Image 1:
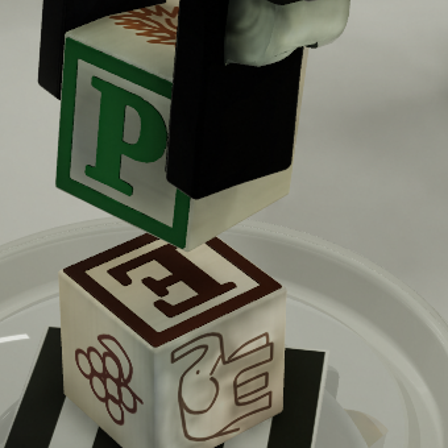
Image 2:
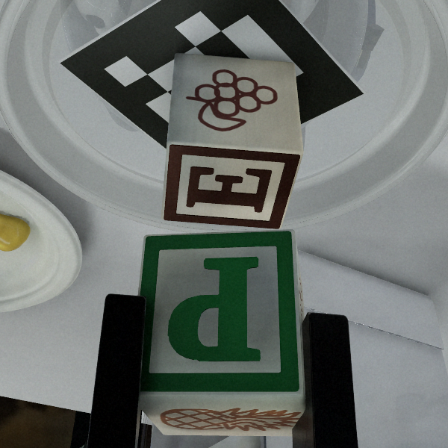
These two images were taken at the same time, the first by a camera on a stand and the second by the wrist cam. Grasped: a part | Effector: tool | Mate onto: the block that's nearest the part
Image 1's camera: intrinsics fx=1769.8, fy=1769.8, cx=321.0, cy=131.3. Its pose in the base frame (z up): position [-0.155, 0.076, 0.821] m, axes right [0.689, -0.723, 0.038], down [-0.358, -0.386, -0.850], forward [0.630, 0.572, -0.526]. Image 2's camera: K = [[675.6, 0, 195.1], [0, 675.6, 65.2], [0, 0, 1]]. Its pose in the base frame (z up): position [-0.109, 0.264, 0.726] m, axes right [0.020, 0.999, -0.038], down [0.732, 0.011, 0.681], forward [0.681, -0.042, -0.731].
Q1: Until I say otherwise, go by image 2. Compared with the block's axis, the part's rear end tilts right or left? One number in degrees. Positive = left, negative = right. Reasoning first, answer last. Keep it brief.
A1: Leading end at (227, 262)
20 mm back along its center line: (226, 362)
If it were straight, that would be at (227, 358)
The difference has a component of 1.2 px left
At about 5.32 px/mm, that's 1.2 / 5.32 = 0.2 mm
Its rear end leans asin(0.2 / 20) = 1° that way, so its leading end points right
=> 1
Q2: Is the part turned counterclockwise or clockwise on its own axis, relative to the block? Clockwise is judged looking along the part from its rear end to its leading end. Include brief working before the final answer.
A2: Across its leading end, its midline runs from (158, 264) to (299, 260)
Matched to the block, that would run from (157, 257) to (297, 267)
So it's rolled about 14° counterclockwise
=> Counterclockwise
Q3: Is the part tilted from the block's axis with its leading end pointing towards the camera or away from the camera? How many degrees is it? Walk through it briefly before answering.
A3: Leading end at (227, 262)
20 mm back along its center line: (226, 362)
If it were straight, that would be at (227, 358)
The difference has a component of 5.5 px away from the camera
At about 2.31 px/mm, that's 5.5 / 2.31 = 2.4 mm
Its rear end leans asin(2.4 / 20) = 7° that way, so its leading end points towards the camera
=> Towards, 7°
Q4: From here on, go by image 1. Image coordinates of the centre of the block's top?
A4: (172, 277)
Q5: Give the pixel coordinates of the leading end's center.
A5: (173, 191)
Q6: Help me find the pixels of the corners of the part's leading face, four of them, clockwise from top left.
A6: (51, 188), (161, 134), (291, 194), (186, 255)
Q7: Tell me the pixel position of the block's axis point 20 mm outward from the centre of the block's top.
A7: (171, 183)
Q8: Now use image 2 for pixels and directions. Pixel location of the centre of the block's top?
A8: (228, 190)
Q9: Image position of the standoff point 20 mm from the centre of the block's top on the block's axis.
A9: (227, 269)
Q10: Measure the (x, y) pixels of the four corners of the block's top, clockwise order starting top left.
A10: (166, 142), (305, 153), (282, 231), (160, 222)
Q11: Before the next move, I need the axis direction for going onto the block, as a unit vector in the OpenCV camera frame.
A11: [0.04, -0.68, 0.73]
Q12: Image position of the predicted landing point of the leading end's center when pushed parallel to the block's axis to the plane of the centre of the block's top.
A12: (228, 191)
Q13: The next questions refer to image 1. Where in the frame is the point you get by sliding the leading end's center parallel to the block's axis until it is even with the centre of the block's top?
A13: (173, 276)
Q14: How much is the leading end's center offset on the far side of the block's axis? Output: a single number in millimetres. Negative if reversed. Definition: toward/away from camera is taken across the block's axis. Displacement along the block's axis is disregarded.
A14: 0.3
